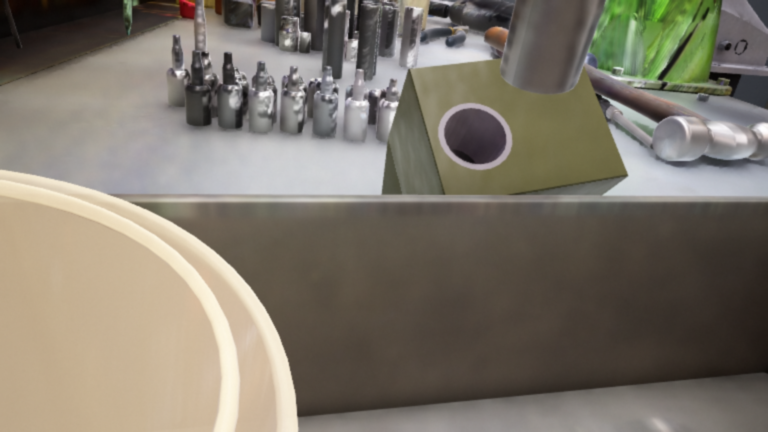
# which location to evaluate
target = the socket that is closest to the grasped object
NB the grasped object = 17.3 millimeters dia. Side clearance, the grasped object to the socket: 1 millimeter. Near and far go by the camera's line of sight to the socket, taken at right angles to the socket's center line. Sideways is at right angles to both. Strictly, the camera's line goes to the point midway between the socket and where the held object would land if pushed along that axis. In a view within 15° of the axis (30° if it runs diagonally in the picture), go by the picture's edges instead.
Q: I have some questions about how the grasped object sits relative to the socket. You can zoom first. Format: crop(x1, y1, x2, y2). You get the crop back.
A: crop(340, 0, 700, 360)
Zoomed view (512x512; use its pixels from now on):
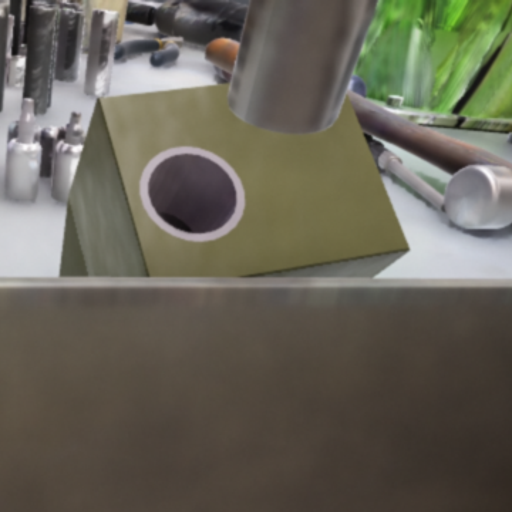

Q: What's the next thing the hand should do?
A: Tilt the grasped object's rear end 17° to the right and 22° nearer to the camera, pivoting on its leading end. Move the grasped object 5.2 mm to the left and 5.9 mm further from the camera. Then guide it straight in.
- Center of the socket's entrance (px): [192, 192]
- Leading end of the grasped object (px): [280, 109]
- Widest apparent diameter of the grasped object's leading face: 112 px
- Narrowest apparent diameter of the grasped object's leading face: 49 px
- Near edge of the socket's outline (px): [170, 226]
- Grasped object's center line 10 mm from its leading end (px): [298, 48]
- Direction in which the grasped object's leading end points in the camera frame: [-0.07, 0.74, 0.67]
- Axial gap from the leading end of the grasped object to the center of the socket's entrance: 41.4 mm
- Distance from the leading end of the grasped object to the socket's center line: 7.9 mm
